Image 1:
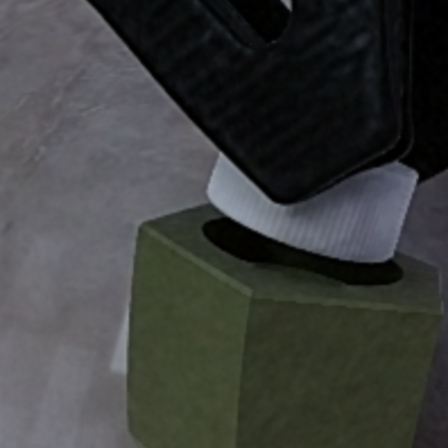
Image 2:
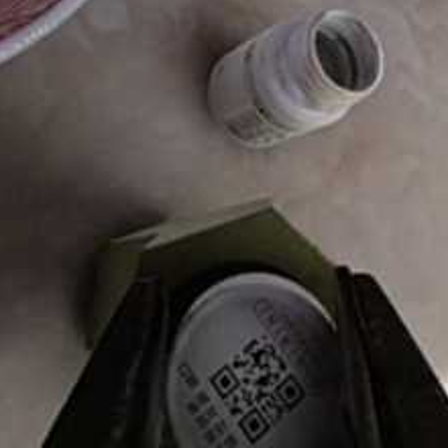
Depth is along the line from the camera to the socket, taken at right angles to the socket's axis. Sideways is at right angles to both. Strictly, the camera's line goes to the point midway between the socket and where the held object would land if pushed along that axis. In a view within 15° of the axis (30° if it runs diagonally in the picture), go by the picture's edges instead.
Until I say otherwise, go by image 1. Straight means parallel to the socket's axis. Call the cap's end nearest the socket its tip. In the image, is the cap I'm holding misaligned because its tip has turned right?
No
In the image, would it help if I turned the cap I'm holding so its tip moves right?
Yes
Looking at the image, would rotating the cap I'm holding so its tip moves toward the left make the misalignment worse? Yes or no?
Yes
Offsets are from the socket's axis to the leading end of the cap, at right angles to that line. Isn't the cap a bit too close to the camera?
Yes
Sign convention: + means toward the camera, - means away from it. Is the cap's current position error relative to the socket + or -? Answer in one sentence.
The error is +.
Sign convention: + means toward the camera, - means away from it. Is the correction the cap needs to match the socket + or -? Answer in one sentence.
The correction is -.
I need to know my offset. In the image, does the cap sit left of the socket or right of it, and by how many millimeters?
Left of it, 1.3 mm
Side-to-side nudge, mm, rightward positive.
1.3 mm
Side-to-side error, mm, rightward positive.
-1.3 mm
